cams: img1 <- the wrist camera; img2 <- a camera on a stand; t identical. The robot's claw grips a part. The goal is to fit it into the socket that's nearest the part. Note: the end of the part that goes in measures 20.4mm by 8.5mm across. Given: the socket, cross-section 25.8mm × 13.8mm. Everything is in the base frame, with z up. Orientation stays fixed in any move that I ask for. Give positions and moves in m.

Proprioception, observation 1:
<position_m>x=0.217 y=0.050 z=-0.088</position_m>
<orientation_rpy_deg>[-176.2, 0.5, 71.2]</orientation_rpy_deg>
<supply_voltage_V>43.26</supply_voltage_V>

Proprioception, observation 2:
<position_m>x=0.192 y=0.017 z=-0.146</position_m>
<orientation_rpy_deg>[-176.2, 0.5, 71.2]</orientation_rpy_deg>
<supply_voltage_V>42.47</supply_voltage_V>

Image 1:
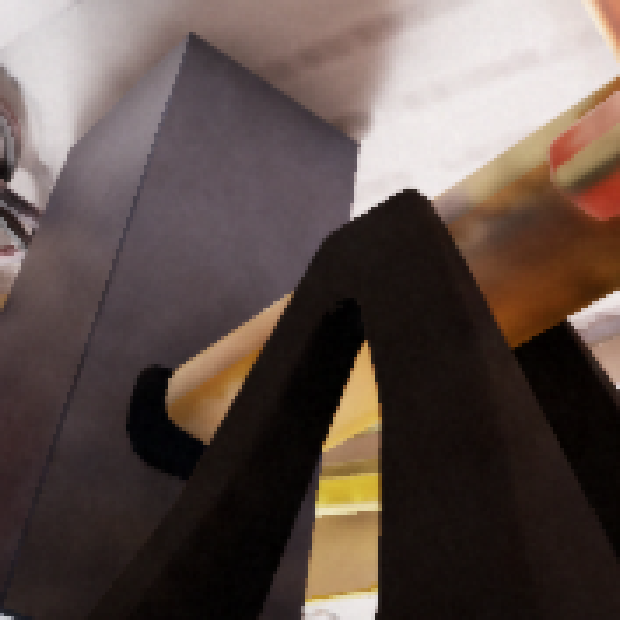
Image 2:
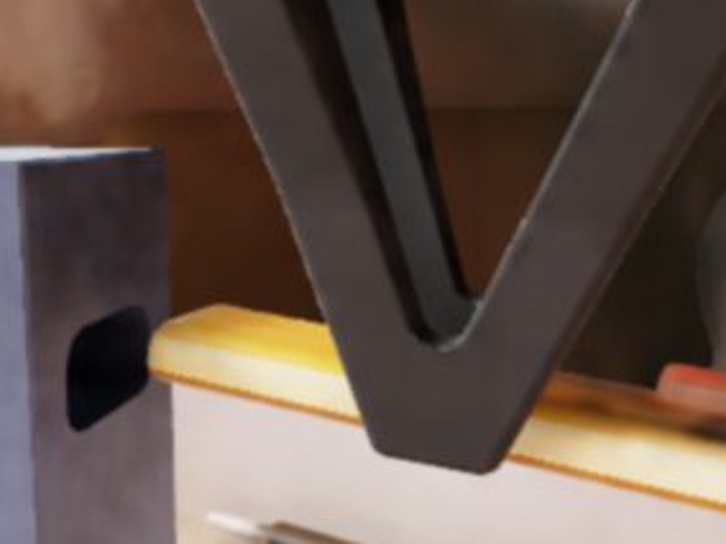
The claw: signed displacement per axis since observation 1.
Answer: x=-0.025 y=-0.033 z=-0.058
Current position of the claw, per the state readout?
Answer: x=0.192 y=0.017 z=-0.146
